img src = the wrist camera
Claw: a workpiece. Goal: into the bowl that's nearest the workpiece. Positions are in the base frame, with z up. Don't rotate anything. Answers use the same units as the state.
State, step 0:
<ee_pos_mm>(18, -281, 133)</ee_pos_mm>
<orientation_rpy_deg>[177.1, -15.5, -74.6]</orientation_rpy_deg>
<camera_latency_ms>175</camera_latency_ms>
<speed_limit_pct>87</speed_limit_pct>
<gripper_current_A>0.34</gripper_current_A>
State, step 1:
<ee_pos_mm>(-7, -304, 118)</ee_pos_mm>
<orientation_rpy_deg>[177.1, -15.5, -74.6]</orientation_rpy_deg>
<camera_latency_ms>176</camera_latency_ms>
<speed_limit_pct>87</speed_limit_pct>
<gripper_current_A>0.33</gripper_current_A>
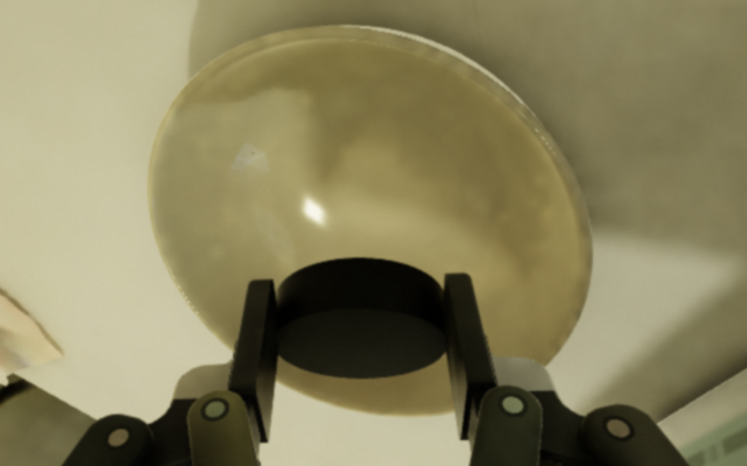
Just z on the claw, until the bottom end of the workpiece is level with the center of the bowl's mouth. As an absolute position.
(-7, -304, 104)
